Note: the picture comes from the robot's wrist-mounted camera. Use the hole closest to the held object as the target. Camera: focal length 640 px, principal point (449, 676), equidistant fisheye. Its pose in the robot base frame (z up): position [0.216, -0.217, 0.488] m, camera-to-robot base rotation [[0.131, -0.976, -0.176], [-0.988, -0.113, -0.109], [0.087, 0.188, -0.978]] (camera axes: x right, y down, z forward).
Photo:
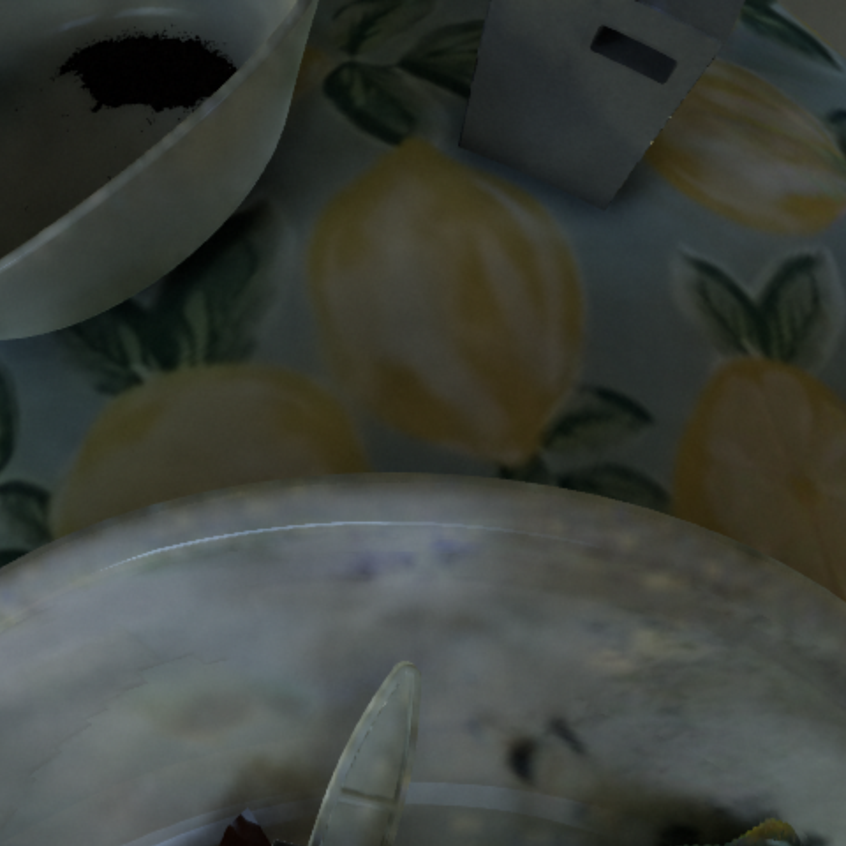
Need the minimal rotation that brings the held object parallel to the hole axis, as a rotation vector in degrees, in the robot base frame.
[-1, -2, -4]
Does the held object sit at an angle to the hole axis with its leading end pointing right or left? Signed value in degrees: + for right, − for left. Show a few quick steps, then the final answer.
Leading end at (410, 663)
20 mm back along its center line: (368, 789)
If it were straight, that would be at (358, 784)
The difference has a component of 10.5 px right
At about 6.67 px/mm, that's 10.5 / 6.67 = 1.6 mm
Its rear end leans asin(1.6 / 20) = 5° that way, so its leading end points left
So: -5
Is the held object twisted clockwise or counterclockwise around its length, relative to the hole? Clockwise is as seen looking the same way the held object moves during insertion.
clockwise
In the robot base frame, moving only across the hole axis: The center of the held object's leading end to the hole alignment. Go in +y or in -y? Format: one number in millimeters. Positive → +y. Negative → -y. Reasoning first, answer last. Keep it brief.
Move right ≈ -10.0 mm, along [-0.28, -0.96, 0.04]
Move away from the camera ≈ 1.0 mm, along [-0.01, -0.04, -1.00]
y: -10.0 × -0.96 + 1.0 × -0.04 = 9.6 mm
So: 9.6
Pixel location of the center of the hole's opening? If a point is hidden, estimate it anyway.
(633, 54)
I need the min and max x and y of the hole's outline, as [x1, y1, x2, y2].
[588, 23, 679, 85]
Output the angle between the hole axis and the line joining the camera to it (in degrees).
41°
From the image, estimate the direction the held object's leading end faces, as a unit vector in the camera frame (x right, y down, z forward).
[0.33, -0.94, -0.12]
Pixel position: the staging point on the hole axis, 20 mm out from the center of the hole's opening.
(600, 112)
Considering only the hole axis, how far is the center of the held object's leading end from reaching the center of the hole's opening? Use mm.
120.7 mm
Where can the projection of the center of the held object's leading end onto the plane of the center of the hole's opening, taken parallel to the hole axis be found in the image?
(683, 74)
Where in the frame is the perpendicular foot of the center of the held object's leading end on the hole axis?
(347, 635)
